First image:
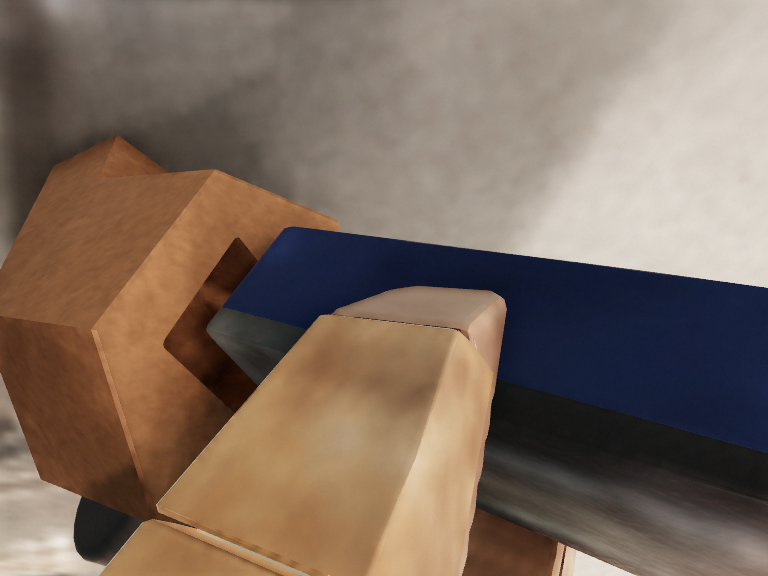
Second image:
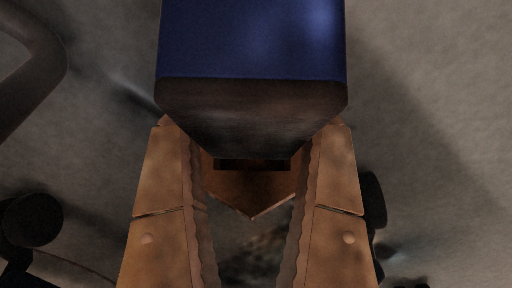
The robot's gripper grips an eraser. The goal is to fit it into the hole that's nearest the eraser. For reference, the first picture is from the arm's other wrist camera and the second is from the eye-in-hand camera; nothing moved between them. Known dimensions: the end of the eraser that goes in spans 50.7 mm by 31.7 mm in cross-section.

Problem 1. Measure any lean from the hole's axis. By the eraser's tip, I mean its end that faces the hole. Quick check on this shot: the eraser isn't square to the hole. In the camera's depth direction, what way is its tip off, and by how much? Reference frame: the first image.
Away from the camera, 3.2°
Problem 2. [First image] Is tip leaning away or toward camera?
away
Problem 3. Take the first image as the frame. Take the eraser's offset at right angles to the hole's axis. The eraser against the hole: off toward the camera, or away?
away
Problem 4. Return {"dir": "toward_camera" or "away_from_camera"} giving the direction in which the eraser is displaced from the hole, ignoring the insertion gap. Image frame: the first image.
{"dir": "away_from_camera"}
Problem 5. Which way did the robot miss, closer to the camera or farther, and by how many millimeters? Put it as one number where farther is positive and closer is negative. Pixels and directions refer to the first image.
+2.3 mm
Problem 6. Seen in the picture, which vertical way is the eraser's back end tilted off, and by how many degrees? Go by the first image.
Down, 6.5°
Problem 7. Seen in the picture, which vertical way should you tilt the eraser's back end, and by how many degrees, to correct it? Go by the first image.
Up, 6.5°
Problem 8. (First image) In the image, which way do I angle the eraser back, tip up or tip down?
Tip down
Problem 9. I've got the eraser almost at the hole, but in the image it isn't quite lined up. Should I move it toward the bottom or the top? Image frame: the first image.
bottom
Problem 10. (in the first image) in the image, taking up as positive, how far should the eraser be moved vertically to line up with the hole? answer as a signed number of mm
-4.8 mm
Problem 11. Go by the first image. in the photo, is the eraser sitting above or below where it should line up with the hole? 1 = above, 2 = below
1
